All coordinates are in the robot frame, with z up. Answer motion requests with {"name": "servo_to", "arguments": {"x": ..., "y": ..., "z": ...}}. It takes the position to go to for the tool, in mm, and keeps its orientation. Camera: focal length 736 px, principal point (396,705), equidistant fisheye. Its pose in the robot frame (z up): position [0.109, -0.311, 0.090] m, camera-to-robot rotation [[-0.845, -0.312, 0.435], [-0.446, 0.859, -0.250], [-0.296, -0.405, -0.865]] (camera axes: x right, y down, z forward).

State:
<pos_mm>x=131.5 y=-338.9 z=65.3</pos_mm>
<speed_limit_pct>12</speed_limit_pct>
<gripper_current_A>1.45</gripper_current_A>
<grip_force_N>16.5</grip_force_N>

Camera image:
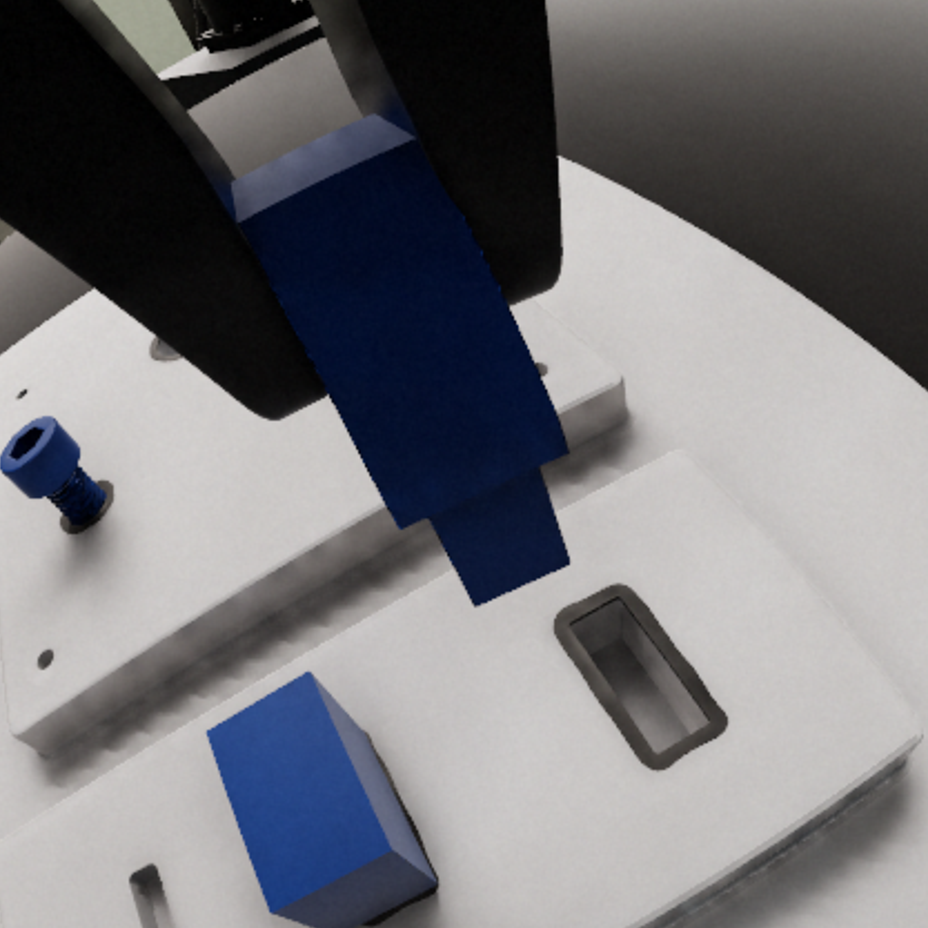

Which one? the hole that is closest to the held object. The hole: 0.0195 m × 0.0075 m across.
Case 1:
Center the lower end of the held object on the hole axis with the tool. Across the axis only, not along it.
{"name": "servo_to", "arguments": {"x": 122.8, "y": -346.5, "z": 65.3}}

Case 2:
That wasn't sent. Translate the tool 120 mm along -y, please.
{"name": "servo_to", "arguments": {"x": 131.5, "y": -458.9, "z": 65.3}}
